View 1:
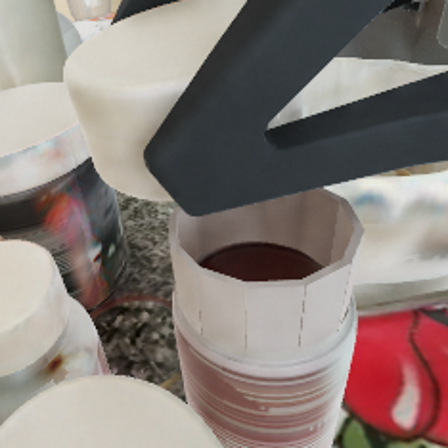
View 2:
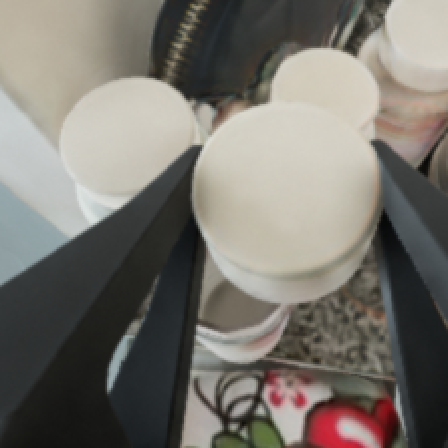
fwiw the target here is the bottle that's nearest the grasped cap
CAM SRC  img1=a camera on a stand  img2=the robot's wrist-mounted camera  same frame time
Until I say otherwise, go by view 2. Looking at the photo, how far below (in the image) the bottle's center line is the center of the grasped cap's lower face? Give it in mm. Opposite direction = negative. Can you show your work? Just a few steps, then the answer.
Bottom at (289, 217), bottle at (231, 259)
Gap along the axis ≈ 12.9 mm
Pushed straight on, it lands at (286, 232)
Its miss has a component of 27.9 px up in the image
Scale that way ≈ 3.91 px/mm
Offset = 27.9 / 3.91 = 7.1 mm
So: -7.1

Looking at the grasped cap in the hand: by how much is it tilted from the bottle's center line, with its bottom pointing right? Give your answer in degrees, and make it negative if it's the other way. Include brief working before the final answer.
Bottom at (289, 217)
20 mm back along its center line: (288, 182)
If it were straight, that would be at (293, 188)
The difference has a component of 5.9 px left
At about 4.83 px/mm, that's 5.9 / 4.83 = 1.2 mm
Its back end leans asin(1.2 / 20) = 3° that way, so its bottom points right
So: 3

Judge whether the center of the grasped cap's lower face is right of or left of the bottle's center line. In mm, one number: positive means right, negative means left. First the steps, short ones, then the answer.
Bottom at (289, 217), bottle at (231, 259)
Gap along the axis ≈ 12.9 mm
Pushed straight on, it lands at (286, 232)
Its miss has a component of 54.8 px right
Scale that way ≈ 3.86 px/mm
Offset = 54.8 / 3.86 = 14.2 mm
So: 14.2

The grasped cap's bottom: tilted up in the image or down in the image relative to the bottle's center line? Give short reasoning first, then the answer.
Bottom at (289, 217)
20 mm back along its center line: (288, 182)
If it were straight, that would be at (293, 188)
The difference has a component of 6.4 px up in the image
At about 4.62 px/mm, that's 6.4 / 4.62 = 1.4 mm
Its back end leans asin(1.4 / 20) = 4° that way, so its bottom points down in the image
So: down
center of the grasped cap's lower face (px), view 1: (190, 141)
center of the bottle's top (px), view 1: (257, 222)
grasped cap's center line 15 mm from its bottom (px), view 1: (179, 70)
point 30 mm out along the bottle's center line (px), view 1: (259, 64)
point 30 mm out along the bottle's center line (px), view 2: (222, 226)
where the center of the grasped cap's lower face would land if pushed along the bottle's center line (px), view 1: (195, 193)
